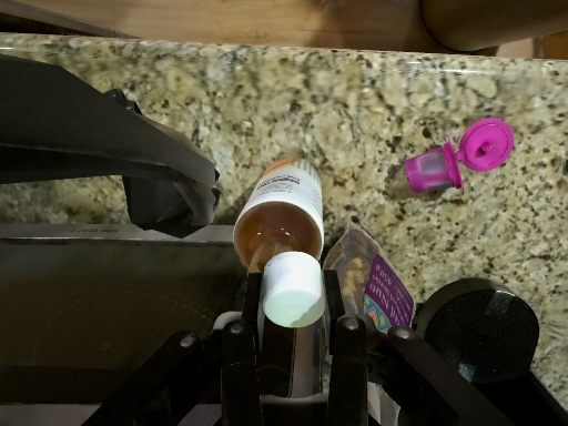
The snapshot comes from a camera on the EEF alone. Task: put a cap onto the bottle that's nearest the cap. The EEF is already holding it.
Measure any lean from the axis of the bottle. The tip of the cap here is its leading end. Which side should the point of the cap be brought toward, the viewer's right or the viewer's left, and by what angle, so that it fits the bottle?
The viewer's right, 6°
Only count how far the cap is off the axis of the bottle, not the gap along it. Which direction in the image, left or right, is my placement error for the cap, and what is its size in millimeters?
Right, 11.7 mm
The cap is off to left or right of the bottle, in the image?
Right
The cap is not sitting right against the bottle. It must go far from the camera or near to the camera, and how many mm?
Far from the camera, by 11.1 mm.
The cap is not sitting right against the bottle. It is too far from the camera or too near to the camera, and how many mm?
Too near to the camera, by 11.1 mm.
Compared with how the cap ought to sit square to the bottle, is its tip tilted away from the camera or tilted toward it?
Toward it
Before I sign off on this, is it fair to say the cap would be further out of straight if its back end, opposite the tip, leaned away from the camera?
Yes
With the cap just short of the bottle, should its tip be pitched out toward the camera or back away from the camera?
Back away from the camera
